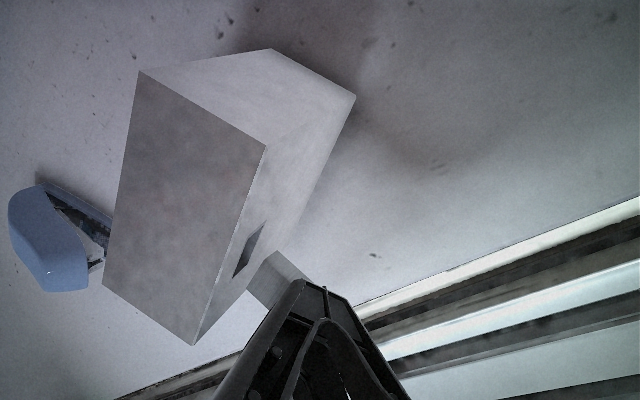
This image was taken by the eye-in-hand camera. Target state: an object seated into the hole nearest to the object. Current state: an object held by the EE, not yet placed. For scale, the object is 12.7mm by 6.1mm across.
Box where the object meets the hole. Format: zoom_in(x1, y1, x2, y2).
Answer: zoom_in(190, 210, 310, 330)
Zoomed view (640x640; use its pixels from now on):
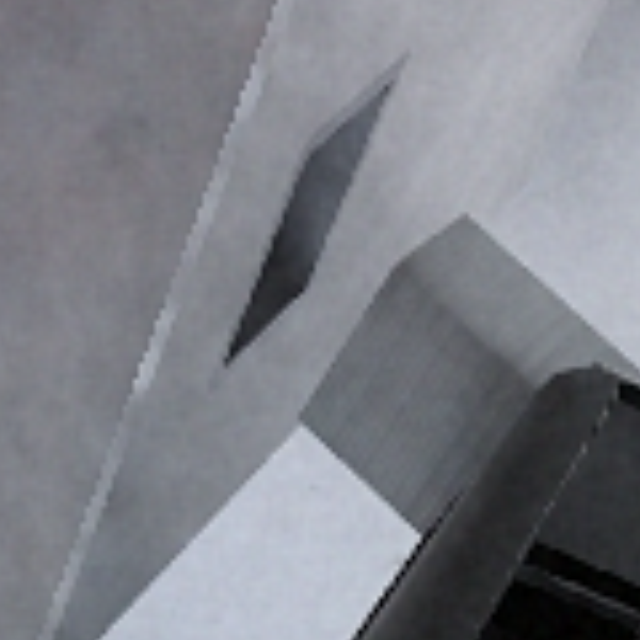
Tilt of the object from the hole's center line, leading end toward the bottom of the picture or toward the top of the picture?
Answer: Up
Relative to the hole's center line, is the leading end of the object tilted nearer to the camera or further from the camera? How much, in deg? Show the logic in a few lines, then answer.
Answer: If it were straight, the object would be seen about 80° from end-on
It's seen about 79° from end-on
Its rear end leans 80 - 79 = 1° nearer to the camera, so its leading end points further from the camera
Answer: 1° further
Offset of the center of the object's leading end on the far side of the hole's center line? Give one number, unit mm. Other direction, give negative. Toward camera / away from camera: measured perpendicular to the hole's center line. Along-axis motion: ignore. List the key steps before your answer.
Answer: Leading end at (378, 318), hole at (306, 226)
Gap along the axis ≈ 5.8 mm
Pushed straight in, it lands at (284, 258)
Its miss has a component of 0.8 px nearer to the camera
Scale that way ≈ 4.42 px/mm
Offset = 0.8 / 4.42 = 0.2 mm
Answer: -0.2
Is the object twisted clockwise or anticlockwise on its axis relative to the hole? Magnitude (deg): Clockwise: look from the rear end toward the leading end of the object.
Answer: 1° clockwise
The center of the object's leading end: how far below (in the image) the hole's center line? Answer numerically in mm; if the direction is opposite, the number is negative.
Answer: 1.9
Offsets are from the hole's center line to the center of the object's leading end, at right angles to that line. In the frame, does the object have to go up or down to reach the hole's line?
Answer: It has to go up in the frame.
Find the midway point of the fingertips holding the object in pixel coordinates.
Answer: (623, 556)
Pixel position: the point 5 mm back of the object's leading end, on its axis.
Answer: (451, 385)
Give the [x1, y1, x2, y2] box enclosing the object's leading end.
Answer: [292, 212, 465, 424]
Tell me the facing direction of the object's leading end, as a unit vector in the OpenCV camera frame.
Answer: [-0.75, -0.64, 0.19]
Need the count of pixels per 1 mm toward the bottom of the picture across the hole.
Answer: 20.1
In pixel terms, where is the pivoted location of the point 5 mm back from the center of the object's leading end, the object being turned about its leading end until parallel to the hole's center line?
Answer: (461, 372)
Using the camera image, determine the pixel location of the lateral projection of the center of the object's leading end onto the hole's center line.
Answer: (400, 286)
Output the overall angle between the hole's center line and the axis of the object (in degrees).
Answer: 10
